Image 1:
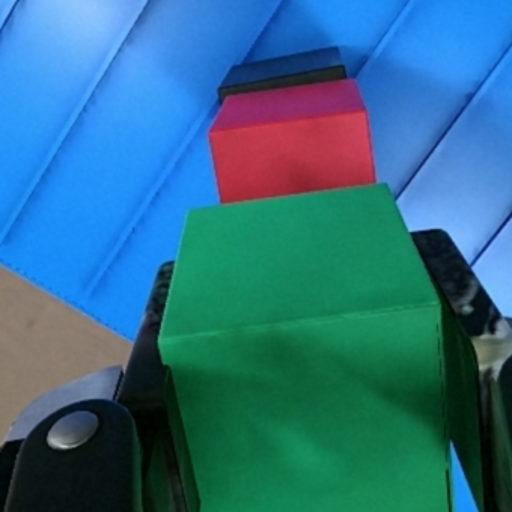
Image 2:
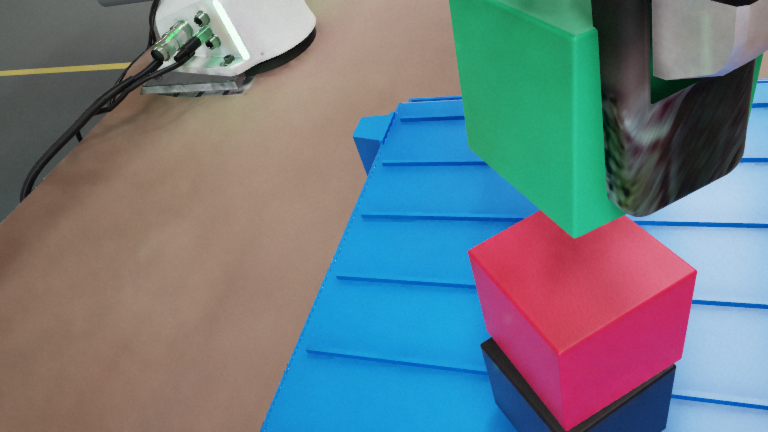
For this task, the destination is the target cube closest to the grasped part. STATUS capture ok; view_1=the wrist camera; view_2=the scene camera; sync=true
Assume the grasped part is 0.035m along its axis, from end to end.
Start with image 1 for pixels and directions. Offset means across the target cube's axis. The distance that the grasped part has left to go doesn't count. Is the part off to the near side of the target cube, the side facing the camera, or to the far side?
far

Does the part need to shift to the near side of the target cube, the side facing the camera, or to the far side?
near

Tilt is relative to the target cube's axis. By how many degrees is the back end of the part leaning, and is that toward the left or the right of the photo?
4°, toward the right.

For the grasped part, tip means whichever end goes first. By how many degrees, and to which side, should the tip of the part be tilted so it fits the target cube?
4° to the right

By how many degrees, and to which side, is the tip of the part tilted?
4° to the left

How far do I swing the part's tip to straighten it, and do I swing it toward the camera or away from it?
4°, away from the camera

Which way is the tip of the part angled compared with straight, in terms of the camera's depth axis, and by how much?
Toward the camera, 4°

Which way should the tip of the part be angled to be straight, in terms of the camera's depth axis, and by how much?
Away from the camera, 4°

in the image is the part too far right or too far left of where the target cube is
too far right
